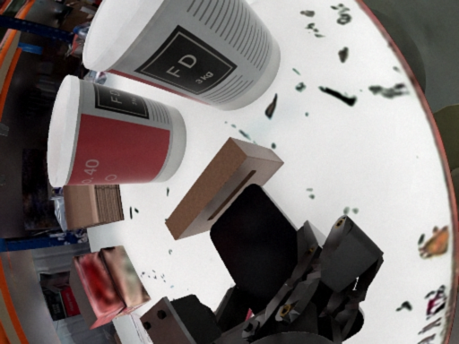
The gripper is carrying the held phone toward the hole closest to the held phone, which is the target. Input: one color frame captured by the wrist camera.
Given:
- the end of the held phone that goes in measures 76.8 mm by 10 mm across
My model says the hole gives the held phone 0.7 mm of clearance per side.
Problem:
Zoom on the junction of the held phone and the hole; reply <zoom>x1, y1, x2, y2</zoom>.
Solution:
<zoom>160, 150, 320, 310</zoom>
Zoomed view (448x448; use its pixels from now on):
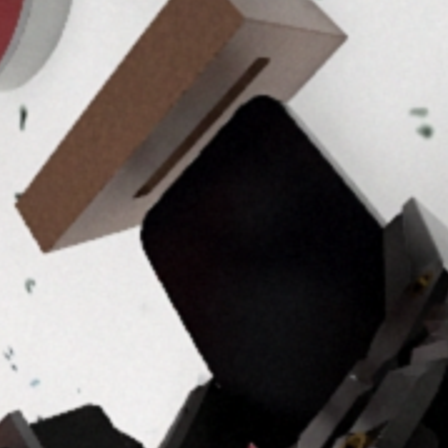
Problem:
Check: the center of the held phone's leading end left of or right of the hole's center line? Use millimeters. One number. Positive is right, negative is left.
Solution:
-5.6
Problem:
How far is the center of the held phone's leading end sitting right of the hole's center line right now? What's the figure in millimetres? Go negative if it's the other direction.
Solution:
-5.6
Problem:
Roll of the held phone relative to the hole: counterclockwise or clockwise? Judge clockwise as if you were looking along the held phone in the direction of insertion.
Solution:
Clockwise
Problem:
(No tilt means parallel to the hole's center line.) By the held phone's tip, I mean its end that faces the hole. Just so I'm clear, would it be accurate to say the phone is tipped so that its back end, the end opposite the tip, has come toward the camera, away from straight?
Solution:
Yes
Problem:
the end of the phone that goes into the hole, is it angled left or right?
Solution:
right
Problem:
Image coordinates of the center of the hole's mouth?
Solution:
(197, 133)
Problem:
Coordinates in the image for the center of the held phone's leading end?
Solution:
(199, 161)
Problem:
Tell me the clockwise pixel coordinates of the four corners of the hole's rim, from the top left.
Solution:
(258, 57), (273, 58), (148, 195), (130, 199)
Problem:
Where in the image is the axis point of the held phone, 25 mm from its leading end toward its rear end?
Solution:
(233, 212)
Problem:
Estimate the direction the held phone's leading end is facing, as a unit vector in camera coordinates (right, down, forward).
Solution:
[-0.45, -0.61, 0.65]
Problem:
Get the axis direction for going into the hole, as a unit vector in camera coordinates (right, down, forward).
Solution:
[-0.58, -0.70, 0.41]
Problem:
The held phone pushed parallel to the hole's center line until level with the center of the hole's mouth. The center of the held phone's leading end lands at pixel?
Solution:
(185, 142)
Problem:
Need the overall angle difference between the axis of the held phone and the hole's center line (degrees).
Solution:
17
